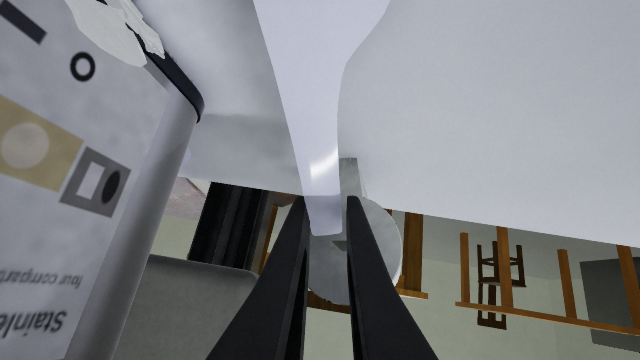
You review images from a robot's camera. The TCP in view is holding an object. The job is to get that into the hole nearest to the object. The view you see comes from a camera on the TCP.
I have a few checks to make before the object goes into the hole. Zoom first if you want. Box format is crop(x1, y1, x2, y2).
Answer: crop(250, 160, 380, 290)
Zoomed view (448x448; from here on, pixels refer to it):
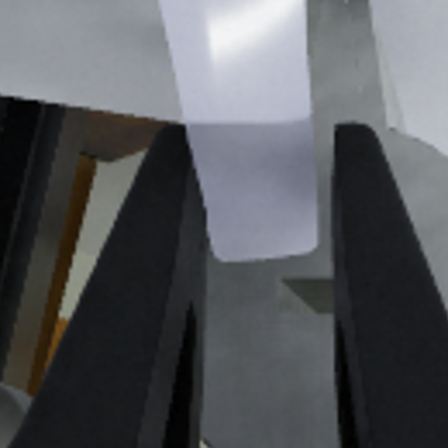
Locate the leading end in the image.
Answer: [265, 252]
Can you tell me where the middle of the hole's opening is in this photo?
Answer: [329, 295]
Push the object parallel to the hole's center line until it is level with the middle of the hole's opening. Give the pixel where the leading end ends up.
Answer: [294, 280]
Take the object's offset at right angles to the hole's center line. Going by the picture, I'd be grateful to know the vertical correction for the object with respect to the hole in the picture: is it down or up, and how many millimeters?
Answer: Down, 2.3 mm
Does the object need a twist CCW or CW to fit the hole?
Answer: It needs a 9.0° twist CW.
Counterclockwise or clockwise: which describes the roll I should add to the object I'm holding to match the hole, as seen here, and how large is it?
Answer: Clockwise, 9.0°.
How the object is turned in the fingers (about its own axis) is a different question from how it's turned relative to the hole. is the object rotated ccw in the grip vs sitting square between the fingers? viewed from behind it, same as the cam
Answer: yes
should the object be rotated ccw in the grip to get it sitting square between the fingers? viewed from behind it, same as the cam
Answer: no
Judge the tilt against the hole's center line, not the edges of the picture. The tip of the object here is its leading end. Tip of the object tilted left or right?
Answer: Left
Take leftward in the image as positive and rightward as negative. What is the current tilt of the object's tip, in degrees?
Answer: 12.1°
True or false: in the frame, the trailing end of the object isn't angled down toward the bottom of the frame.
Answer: True
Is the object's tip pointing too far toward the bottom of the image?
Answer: Yes
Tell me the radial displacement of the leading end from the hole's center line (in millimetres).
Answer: 5.3
